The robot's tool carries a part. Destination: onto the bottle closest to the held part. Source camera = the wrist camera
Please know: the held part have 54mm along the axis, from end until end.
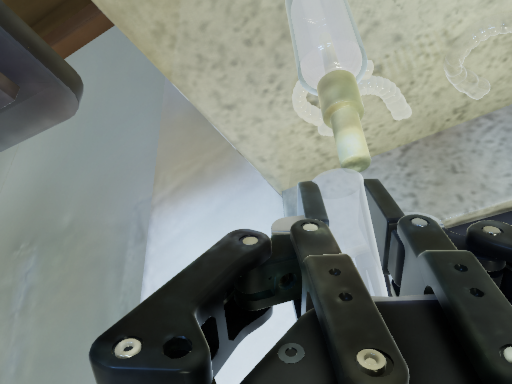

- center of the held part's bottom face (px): (336, 184)
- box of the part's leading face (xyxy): [310, 168, 363, 199]
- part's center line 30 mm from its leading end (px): (348, 251)
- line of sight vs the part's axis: 55°
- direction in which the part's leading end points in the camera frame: [-0.03, -0.82, 0.58]
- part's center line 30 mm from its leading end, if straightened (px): (350, 250)
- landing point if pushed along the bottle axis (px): (334, 175)

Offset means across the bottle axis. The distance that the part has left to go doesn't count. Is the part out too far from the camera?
Yes

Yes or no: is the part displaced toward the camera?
No
